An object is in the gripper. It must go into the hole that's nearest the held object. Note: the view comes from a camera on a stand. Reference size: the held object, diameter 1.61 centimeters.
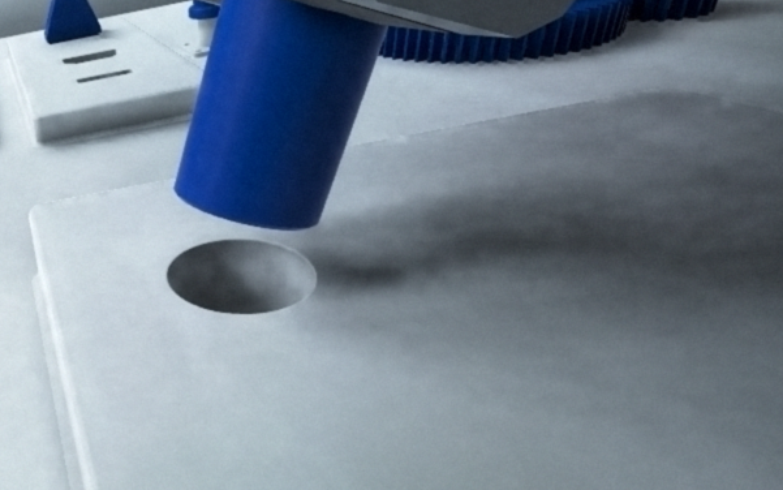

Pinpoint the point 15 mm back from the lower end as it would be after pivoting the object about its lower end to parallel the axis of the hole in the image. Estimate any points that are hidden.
(243, 78)

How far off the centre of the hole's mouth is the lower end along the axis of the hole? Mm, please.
9.0 mm

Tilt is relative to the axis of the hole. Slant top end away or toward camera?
toward

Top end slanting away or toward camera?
away

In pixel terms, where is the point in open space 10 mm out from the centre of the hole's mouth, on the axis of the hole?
(238, 199)

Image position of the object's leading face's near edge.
(247, 226)

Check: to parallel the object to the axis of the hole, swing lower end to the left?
No

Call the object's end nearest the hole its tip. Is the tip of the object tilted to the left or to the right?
The tip is tilted to the left.

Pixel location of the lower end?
(242, 206)

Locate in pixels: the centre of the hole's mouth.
(238, 272)

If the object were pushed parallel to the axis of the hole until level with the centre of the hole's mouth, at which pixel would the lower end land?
(242, 272)

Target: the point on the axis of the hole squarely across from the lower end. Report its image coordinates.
(238, 207)

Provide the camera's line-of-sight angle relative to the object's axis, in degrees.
77

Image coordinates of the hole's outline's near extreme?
(238, 313)

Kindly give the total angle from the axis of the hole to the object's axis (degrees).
20
